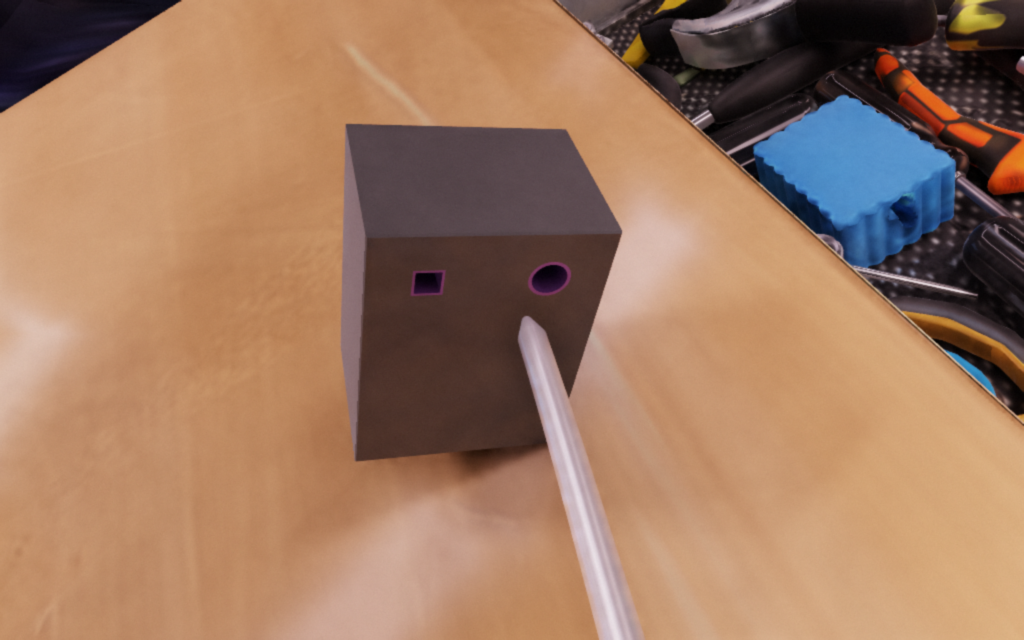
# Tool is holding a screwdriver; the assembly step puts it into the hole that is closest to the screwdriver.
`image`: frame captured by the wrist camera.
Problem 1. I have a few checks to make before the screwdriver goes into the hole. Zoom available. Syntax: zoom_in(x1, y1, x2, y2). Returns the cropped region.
zoom_in(370, 210, 680, 520)
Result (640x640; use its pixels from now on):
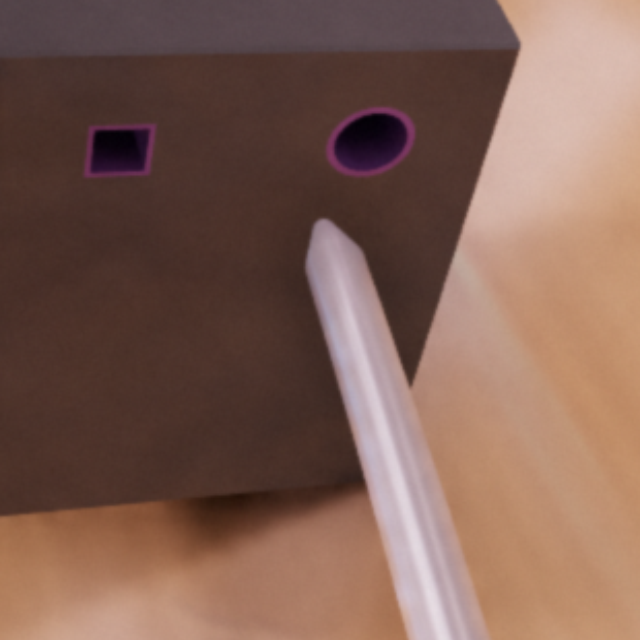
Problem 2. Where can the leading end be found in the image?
(323, 227)
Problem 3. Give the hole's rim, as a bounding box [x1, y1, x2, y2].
[333, 113, 407, 170]
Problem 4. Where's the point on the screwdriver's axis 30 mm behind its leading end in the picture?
(415, 524)
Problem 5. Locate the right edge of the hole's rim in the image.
(406, 128)
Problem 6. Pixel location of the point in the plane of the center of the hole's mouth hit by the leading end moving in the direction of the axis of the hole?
(289, 134)
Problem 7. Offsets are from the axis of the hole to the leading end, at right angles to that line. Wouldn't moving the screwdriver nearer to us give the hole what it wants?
No
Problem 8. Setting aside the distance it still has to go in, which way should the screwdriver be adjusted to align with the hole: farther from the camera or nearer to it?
Farther
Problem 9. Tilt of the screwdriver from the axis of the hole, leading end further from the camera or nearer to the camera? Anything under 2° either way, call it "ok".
Further
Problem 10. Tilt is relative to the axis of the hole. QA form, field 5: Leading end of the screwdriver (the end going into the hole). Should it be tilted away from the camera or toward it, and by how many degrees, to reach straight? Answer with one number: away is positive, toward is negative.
-8°
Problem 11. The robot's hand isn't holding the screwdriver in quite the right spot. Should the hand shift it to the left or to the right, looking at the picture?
It should shift it to the right.
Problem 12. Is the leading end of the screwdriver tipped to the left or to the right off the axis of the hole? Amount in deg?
Right, 2°
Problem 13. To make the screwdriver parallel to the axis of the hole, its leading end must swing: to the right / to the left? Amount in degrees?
Left, 2°
